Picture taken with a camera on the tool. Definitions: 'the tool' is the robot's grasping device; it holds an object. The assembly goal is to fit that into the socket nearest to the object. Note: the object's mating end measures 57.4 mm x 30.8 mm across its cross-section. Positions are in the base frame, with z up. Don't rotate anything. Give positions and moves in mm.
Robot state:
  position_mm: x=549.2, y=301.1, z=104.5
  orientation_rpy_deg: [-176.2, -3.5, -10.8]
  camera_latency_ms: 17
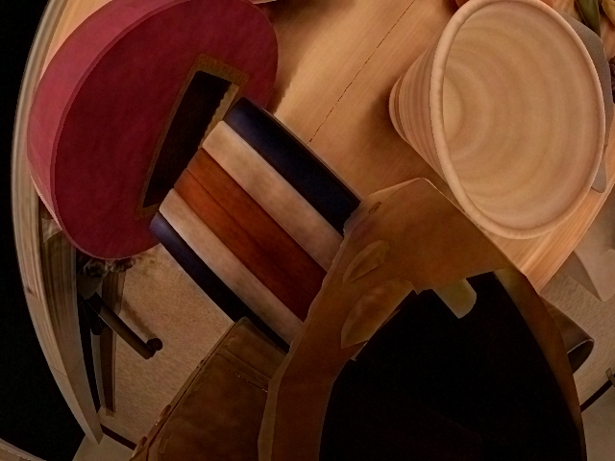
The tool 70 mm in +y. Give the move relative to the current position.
x=0.0, y=70.0, z=0.0
